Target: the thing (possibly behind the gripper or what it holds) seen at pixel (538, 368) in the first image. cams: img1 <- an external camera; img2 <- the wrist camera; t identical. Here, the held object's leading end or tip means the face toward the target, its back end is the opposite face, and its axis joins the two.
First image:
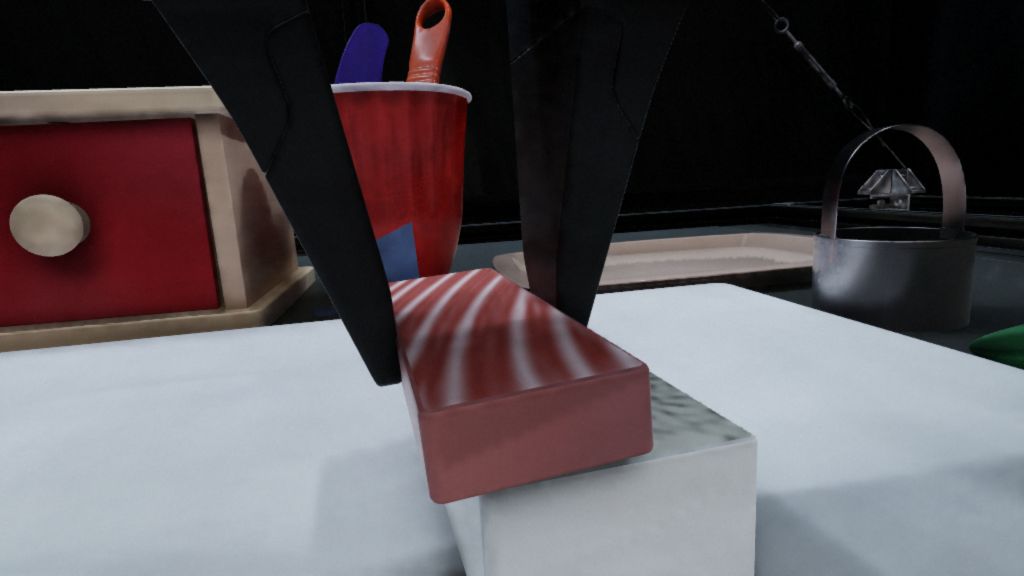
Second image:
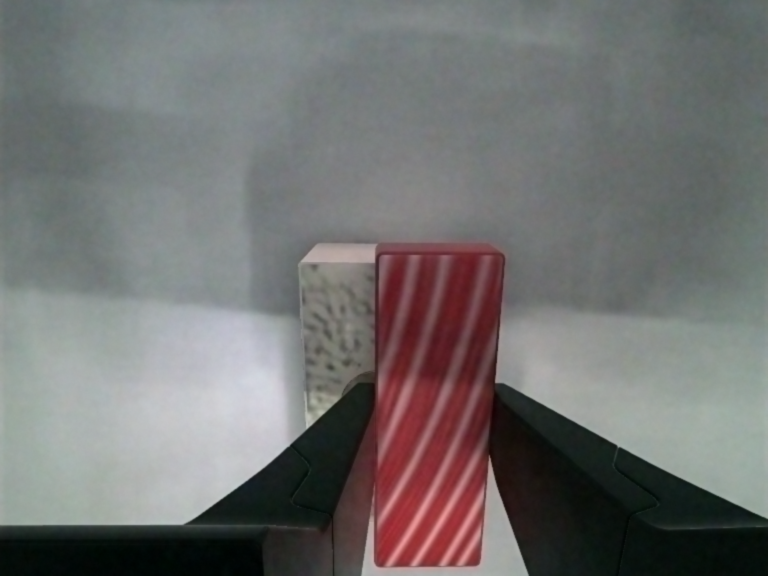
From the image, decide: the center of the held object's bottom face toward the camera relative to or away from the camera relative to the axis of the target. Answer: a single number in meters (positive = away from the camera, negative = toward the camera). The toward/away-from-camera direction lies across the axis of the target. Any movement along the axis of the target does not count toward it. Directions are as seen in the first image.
-0.005
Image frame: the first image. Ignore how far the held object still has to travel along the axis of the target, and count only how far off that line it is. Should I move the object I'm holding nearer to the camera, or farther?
I should move it farther.
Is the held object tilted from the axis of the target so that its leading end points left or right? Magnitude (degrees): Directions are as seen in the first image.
Right, 3°
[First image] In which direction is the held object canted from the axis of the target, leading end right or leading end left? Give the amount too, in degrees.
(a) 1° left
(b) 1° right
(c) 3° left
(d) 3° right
d
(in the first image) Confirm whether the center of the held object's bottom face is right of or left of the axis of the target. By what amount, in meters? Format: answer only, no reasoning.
Left, 0.010 m
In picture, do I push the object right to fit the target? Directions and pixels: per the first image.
Yes
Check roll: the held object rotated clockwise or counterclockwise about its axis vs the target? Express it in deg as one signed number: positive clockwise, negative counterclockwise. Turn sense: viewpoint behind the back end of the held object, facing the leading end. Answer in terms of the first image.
0
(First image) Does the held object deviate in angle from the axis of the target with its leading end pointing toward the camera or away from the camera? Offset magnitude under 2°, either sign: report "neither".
neither
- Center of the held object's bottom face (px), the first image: (477, 373)
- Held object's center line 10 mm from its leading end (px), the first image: (470, 315)
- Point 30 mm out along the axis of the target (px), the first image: (530, 196)
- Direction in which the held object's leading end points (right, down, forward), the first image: [0.11, 0.97, 0.21]
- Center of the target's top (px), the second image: (379, 406)
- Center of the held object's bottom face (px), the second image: (427, 400)
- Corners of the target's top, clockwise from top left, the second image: (296, 261), (463, 263), (449, 528), (309, 524)
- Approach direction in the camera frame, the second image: [0.03, -0.28, 0.96]
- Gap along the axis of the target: 0.002 m
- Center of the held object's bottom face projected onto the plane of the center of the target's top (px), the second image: (427, 397)
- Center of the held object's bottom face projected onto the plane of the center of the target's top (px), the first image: (478, 382)
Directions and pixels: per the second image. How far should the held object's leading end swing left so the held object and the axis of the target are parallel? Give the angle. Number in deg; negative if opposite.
-3
